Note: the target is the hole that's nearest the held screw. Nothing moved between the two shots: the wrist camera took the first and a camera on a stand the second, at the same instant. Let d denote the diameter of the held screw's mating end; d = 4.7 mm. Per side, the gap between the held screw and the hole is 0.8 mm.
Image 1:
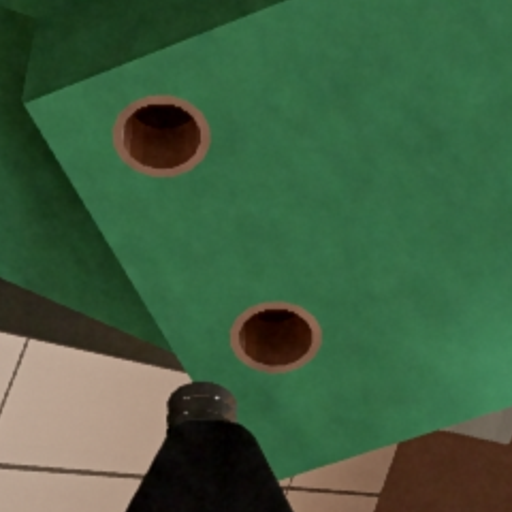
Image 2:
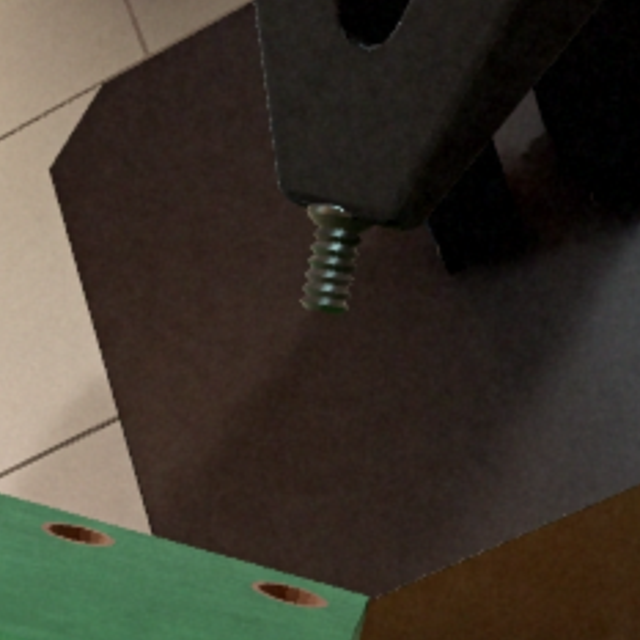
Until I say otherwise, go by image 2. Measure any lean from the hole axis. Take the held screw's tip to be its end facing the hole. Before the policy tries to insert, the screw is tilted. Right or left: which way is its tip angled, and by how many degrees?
Right, 3 degrees
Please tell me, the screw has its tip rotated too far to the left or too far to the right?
Too far to the right.
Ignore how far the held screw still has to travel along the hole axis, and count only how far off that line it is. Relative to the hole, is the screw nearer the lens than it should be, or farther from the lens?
Nearer
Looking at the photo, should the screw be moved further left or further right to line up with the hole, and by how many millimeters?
Further right, 3.7 mm
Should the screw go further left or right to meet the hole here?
right
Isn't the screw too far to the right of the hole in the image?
No
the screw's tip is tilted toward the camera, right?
yes
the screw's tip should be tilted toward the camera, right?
no
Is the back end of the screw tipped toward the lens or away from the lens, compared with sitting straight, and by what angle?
Away from the lens, 2°
